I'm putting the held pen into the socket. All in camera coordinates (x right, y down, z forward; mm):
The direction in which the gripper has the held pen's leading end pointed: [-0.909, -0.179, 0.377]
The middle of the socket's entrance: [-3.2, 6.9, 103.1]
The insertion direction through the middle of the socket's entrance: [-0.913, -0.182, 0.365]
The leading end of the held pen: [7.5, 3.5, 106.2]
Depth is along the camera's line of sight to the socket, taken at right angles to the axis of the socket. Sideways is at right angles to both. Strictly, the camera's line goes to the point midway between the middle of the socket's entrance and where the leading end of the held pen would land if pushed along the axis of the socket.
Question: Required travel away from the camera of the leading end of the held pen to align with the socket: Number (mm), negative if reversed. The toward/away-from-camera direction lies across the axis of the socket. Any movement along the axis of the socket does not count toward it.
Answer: -6
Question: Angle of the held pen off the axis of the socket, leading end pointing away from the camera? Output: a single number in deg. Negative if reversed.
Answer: 1
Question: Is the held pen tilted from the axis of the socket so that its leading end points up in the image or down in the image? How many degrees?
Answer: 0°
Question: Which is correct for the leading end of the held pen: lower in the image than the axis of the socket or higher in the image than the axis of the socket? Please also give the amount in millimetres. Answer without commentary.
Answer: higher, 6 mm
